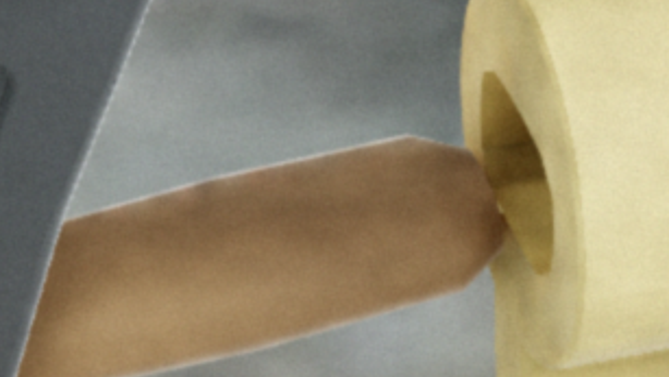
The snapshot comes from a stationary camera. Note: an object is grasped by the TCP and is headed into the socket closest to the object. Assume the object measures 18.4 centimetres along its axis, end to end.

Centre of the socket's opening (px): x=515, y=172
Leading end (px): x=485, y=197
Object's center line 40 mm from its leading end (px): x=135, y=287
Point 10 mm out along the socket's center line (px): x=425, y=186
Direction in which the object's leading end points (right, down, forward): [0.94, -0.24, 0.23]
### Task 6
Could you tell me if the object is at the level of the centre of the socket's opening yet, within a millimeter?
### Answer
Yes
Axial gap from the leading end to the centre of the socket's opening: 0.8 mm
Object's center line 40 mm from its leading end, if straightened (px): x=130, y=255
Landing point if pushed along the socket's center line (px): x=491, y=196
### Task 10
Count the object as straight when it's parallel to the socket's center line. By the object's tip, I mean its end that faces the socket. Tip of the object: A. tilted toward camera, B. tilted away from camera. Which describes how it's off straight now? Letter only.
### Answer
A
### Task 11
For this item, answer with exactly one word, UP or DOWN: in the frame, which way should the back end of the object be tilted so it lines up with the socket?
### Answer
UP
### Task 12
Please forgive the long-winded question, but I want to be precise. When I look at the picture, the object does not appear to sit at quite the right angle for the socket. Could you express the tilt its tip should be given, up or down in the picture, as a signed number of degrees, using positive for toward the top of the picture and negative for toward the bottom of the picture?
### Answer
-5°
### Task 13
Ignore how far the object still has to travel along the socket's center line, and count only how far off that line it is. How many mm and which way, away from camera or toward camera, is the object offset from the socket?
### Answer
12.0 mm away from the camera.
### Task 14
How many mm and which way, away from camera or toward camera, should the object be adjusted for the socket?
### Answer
12.0 mm toward the camera.
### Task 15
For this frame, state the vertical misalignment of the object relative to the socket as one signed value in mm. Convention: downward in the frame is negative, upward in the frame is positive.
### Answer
-2.3 mm
